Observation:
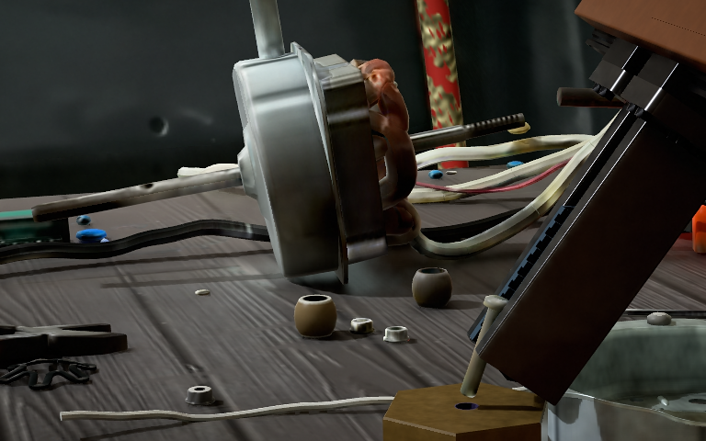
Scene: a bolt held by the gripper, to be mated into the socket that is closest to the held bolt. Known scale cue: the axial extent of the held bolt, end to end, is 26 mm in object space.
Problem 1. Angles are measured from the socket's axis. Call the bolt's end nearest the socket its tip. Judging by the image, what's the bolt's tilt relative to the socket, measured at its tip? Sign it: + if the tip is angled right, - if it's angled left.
-18.6°
